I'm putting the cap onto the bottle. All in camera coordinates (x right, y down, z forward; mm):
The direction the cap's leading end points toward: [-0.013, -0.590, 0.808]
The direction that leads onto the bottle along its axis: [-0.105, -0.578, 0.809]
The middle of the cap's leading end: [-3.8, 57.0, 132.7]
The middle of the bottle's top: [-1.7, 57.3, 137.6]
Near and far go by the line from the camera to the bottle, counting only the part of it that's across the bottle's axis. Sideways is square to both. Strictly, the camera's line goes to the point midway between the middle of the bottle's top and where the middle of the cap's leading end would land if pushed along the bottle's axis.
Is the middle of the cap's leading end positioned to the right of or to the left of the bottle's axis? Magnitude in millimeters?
left, 2.3 mm
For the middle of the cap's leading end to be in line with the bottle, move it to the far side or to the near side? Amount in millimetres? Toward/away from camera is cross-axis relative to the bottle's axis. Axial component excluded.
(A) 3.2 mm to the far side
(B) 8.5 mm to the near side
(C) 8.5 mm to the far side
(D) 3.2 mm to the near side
A
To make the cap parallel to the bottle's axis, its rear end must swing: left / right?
right
